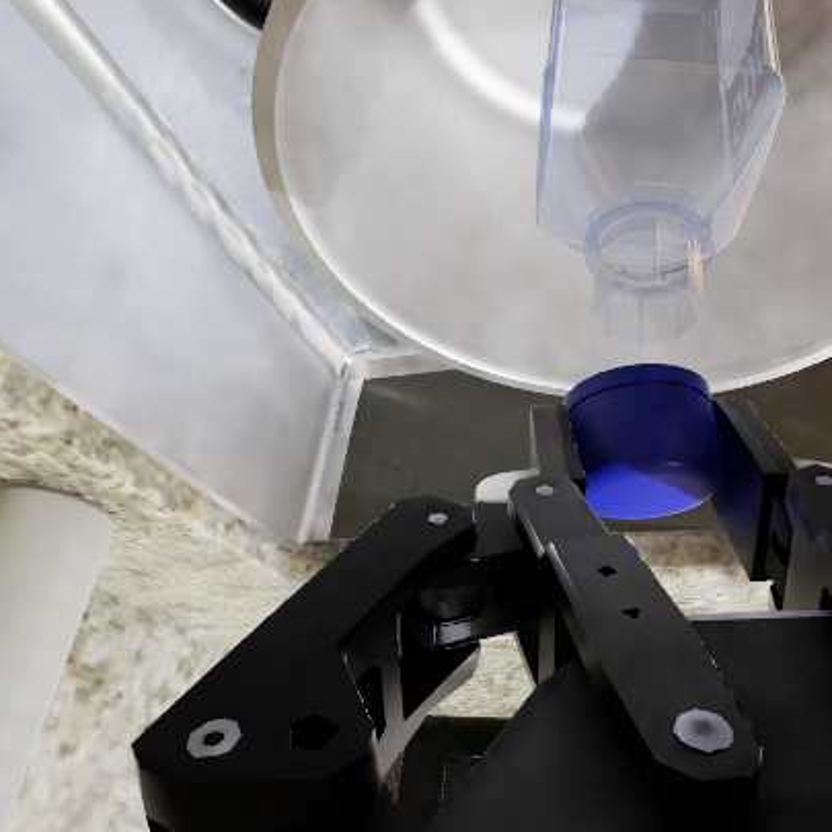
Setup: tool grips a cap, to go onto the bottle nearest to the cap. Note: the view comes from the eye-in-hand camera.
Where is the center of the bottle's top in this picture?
(648, 316)

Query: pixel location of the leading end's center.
(635, 402)

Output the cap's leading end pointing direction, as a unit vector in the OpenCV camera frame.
[-0.05, -0.89, 0.46]

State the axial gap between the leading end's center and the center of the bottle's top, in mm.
26.0 mm

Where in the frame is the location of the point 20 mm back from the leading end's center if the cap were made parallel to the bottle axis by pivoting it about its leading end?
(634, 485)

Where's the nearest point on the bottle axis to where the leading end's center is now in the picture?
(647, 411)

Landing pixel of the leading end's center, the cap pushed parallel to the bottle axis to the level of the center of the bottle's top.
(636, 306)

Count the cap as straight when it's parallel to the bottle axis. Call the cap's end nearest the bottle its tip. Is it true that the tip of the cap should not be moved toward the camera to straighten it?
Yes

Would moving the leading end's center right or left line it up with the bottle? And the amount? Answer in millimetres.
right, 2.7 mm

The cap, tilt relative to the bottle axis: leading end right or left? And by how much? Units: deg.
left, 7°

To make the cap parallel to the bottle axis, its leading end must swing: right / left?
right

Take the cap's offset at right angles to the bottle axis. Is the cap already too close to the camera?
Yes

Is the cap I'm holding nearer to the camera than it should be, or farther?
It's nearer than it should be.

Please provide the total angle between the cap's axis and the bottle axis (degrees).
8°

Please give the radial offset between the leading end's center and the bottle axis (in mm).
4.6 mm
